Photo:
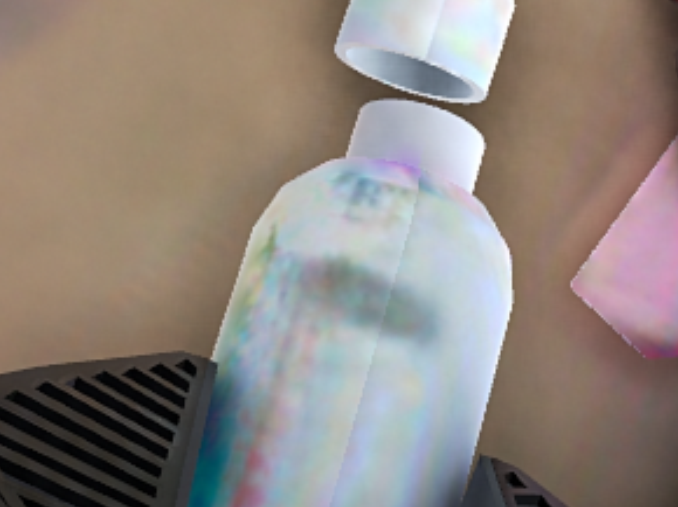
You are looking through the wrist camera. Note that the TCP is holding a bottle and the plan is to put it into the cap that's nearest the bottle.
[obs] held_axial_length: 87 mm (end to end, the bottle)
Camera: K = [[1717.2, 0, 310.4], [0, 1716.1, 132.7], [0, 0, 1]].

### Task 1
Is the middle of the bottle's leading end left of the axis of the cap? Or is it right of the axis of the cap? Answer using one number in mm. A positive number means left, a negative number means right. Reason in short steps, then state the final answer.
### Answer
Leading end at (421, 130), cap at (409, 73)
Gap along the axis ≈ 8.0 mm
Pushed straight in, it lands at (441, 68)
Its miss has a component of 28.7 px right
Scale that way ≈ 8.2 px/mm
Offset = 28.7 / 8.2 = 3.5 mm
Answer: -3.5
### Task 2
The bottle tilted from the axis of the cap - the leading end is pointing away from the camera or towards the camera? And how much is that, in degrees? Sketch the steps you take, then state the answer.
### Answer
If it were straight, the bottle would be seen about 78° from end-on
It's seen about 67° from end-on
Its tail end leans 78 - 67 = 11° towards the camera, so its leading end points away from the camera
Answer: Away, 11 degrees
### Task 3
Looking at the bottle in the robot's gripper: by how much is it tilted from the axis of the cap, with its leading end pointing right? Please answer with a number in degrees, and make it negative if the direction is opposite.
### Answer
-2
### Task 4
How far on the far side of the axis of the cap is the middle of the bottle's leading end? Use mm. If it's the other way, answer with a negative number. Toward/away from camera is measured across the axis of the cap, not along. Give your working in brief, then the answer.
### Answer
Leading end at (421, 130), cap at (409, 73)
Gap along the axis ≈ 8.0 mm
Pushed straight in, it lands at (441, 68)
Its miss has a component of 14.3 px towards the camera
Scale that way ≈ 1.93 px/mm
Offset = 14.3 / 1.93 = 7.4 mm
Answer: -7.4
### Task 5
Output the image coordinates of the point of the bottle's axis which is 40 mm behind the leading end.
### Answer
(328, 450)
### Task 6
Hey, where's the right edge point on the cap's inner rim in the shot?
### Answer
(474, 94)
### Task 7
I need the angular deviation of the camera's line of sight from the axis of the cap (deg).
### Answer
77 degrees
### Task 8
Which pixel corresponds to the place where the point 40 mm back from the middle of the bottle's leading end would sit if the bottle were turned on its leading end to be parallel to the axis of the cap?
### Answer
(316, 454)
